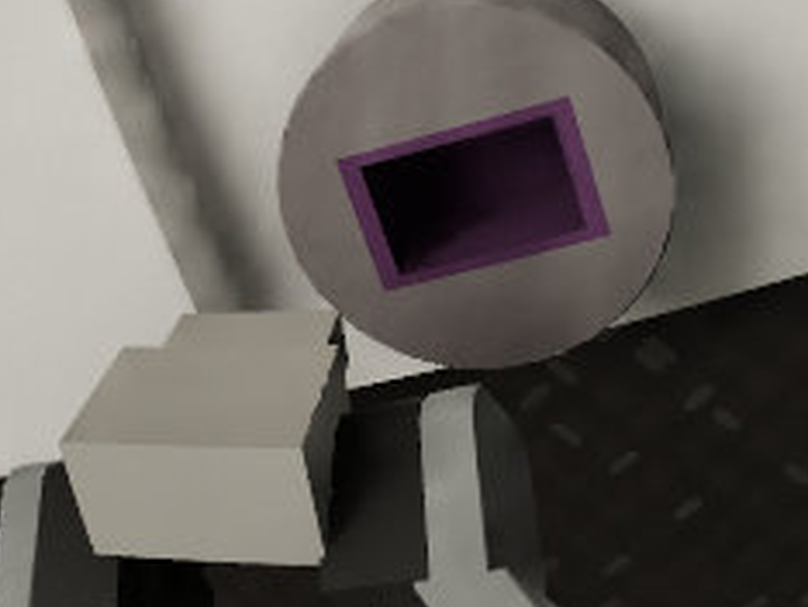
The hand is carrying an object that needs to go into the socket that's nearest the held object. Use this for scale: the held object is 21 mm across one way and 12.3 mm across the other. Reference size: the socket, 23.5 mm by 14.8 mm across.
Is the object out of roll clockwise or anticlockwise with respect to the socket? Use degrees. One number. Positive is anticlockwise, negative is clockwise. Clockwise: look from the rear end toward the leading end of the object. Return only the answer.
-12

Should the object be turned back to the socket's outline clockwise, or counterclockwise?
counterclockwise

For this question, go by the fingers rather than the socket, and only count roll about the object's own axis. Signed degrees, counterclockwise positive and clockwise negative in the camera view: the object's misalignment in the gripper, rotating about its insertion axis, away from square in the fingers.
-12°

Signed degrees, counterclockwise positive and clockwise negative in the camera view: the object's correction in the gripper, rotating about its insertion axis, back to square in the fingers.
12°

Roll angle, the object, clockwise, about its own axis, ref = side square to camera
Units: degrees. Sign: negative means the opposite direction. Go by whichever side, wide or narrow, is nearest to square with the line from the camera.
-31

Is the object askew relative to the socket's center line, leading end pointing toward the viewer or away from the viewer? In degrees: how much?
Toward, 1°

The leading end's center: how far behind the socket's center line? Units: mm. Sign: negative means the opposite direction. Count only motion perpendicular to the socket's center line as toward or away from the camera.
11.7

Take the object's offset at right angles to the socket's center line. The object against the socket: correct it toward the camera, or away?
toward the camera

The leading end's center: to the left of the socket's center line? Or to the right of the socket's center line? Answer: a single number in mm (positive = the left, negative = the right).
15.5

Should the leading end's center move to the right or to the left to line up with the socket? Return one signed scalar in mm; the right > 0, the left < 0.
15.5

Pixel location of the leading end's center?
(266, 346)

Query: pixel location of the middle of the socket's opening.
(473, 198)

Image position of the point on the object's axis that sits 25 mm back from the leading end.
(193, 499)

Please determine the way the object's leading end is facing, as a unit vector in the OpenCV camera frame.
[0.13, -0.28, 0.95]

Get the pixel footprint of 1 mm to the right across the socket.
8.5

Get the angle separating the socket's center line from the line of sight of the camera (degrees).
23°

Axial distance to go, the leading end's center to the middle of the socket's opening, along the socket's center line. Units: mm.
26.8 mm

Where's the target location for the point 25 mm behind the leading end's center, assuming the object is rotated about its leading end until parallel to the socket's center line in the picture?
(193, 494)

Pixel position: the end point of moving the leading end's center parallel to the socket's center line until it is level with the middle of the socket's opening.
(320, 237)

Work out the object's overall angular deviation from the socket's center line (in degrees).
1°
